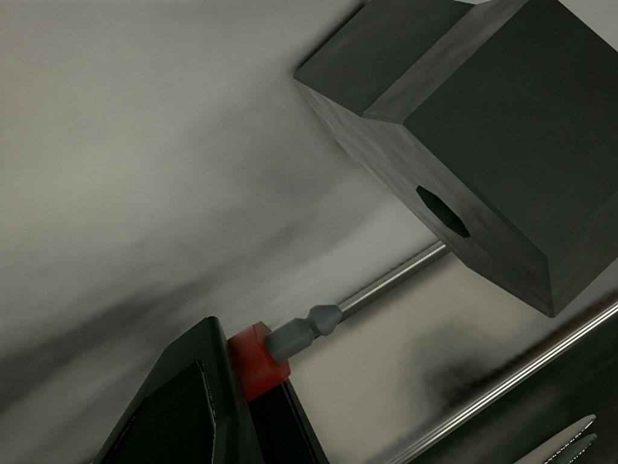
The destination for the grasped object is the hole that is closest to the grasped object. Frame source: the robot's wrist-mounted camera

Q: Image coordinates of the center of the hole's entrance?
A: (442, 212)
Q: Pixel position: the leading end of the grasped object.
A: (340, 309)
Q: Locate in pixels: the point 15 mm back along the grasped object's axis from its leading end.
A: (273, 348)
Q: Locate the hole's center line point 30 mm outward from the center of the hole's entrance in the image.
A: (321, 328)
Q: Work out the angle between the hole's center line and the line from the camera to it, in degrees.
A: 78
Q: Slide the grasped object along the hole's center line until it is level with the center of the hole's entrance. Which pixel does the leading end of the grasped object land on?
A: (438, 214)
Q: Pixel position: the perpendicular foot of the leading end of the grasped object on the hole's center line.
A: (339, 310)
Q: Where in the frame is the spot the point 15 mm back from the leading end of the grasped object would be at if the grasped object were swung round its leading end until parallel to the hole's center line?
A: (282, 364)
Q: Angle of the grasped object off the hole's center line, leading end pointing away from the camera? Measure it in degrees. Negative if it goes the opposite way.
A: -6
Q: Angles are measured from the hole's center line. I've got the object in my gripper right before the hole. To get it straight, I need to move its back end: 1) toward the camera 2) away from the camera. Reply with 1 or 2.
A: 1
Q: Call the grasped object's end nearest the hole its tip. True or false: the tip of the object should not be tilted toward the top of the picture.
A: False
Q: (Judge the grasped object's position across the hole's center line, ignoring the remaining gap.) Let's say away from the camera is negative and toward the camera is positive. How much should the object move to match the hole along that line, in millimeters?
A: +3.8 mm
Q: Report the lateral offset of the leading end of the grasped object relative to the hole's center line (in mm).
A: 3.8
